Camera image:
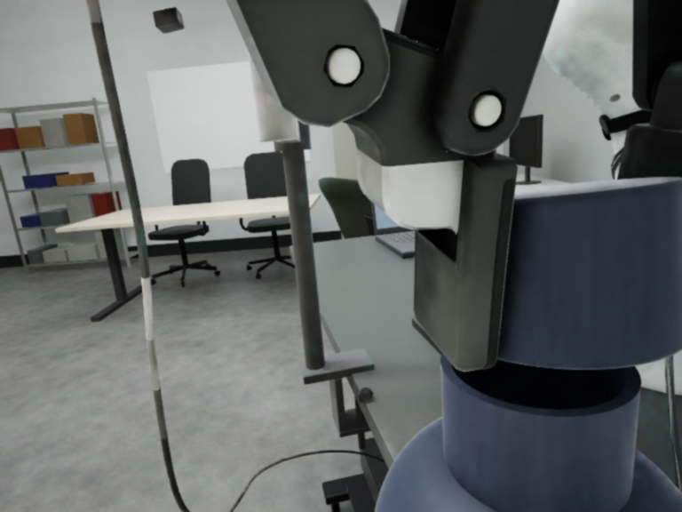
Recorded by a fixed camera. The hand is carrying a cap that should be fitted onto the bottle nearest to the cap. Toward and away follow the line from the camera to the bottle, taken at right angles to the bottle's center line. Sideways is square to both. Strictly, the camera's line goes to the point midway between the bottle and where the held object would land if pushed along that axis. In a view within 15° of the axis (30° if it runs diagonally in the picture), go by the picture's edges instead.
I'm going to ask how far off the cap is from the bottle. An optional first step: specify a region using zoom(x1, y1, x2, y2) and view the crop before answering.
zoom(262, 70, 682, 490)
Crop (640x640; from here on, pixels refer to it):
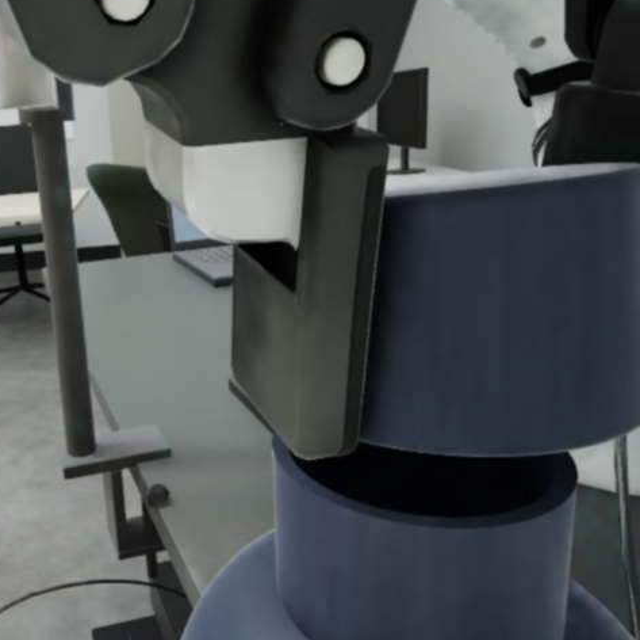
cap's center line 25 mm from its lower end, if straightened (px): (460, 207)
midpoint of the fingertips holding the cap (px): (440, 394)
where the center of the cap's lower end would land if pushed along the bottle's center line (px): (452, 434)
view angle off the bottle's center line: 63°
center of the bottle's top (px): (412, 445)
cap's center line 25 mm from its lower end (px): (444, 206)
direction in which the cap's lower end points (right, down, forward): [0.12, 0.98, 0.14]
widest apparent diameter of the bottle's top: 307 px
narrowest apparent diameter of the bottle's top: 133 px
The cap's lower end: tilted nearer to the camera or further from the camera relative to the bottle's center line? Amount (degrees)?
nearer, 5°
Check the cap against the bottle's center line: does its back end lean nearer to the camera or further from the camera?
further
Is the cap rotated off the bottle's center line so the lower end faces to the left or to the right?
right
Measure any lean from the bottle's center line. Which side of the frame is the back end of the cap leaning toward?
Left
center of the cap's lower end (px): (453, 394)
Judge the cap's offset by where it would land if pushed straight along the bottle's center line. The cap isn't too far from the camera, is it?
Yes, it is.
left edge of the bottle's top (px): (273, 429)
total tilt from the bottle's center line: 6°
